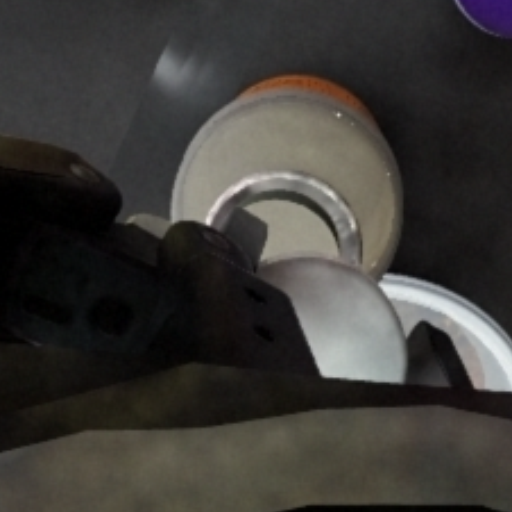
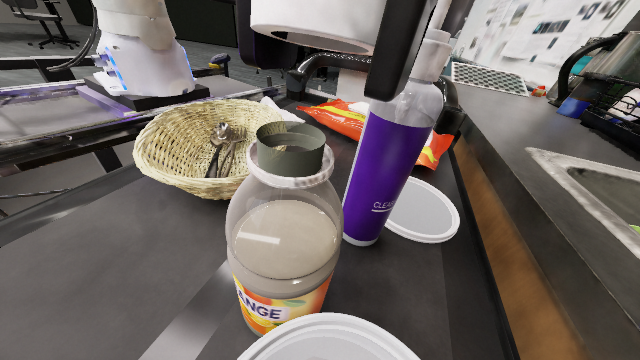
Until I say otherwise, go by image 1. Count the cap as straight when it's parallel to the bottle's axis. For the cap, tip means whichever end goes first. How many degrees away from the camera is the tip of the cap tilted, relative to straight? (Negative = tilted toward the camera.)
9°
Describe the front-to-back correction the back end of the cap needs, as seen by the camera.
Leaning away from the camera
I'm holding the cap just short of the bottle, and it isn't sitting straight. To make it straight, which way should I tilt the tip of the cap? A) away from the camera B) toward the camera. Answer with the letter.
B
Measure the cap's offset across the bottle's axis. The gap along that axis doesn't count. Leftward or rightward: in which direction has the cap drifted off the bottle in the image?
Rightward
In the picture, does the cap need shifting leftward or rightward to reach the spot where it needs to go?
It needs shifting leftward.
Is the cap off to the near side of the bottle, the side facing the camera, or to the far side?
far
